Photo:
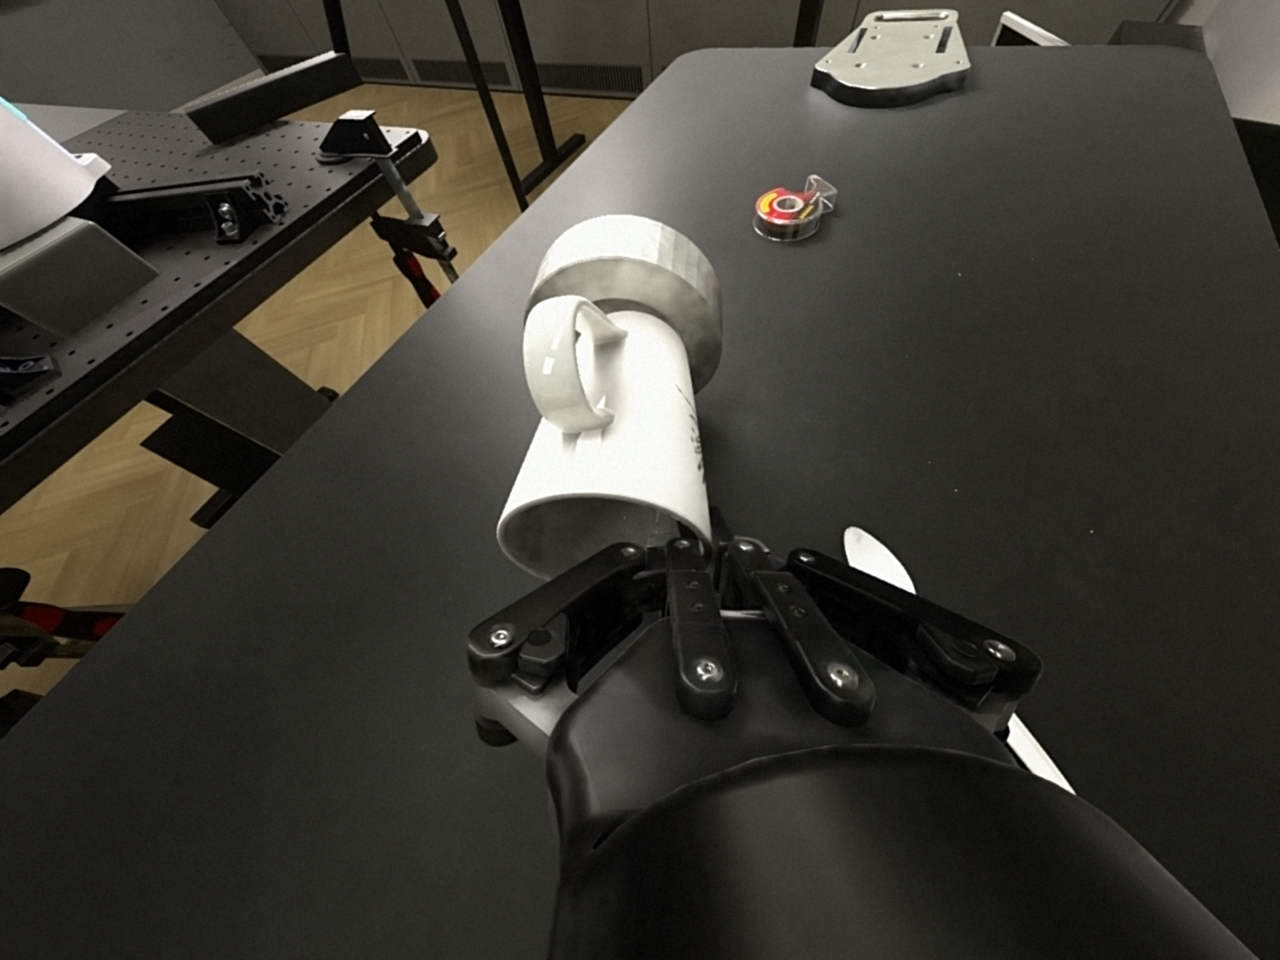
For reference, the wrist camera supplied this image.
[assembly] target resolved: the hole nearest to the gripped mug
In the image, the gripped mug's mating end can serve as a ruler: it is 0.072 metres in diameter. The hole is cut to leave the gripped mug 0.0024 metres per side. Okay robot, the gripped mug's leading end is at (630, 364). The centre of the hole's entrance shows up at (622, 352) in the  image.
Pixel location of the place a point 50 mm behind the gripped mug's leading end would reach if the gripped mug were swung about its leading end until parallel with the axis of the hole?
(620, 432)
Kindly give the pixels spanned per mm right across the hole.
1.6
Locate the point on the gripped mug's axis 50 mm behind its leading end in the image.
(623, 421)
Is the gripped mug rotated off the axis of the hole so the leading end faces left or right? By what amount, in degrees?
0°
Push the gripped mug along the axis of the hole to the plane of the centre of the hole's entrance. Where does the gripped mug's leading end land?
(632, 352)
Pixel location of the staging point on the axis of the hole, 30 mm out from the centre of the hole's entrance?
(616, 390)
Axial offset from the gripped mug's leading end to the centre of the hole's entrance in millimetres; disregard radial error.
10.0 mm
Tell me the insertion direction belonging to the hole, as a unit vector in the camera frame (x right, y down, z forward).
[0.10, -0.89, 0.45]
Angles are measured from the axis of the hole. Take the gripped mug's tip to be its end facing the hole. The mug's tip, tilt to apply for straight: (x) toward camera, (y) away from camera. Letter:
x
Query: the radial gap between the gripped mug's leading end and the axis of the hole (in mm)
6.3 mm
